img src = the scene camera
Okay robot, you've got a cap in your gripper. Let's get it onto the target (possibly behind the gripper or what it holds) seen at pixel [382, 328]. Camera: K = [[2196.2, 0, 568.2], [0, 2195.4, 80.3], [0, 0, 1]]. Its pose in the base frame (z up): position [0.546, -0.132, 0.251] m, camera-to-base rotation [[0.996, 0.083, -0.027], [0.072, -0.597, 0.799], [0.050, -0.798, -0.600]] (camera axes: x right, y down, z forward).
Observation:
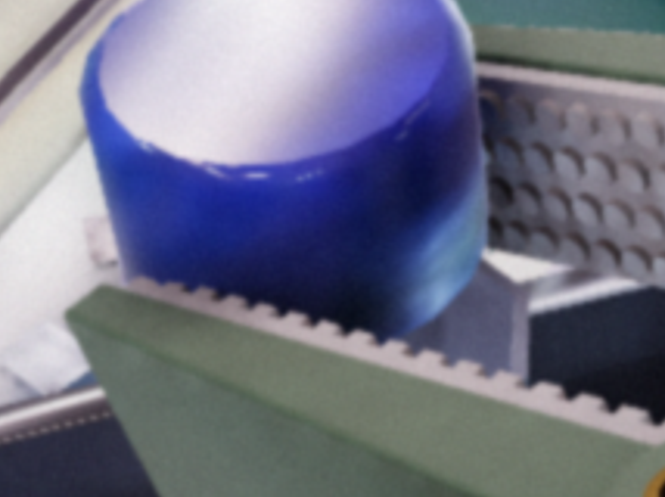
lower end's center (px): [305, 232]
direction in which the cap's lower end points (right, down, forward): [0.05, 0.77, 0.63]
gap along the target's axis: 4.1 mm
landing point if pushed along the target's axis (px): [306, 265]
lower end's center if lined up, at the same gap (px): [382, 294]

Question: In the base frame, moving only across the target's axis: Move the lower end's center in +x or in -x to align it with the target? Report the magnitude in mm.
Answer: 8.2 mm +x

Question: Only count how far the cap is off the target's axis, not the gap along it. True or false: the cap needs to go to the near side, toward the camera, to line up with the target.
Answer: True

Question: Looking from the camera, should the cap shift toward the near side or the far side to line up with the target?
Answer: Near side

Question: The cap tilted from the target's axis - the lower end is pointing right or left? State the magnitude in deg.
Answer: 6 deg right

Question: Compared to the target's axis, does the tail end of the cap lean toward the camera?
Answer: yes

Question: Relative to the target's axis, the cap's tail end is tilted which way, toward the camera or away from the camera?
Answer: toward

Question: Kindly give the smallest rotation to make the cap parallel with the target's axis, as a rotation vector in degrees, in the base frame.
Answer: [-3, 6, 0]

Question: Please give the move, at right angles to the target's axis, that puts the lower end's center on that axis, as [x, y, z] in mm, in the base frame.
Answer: [8.2, -7.6, 0.0]
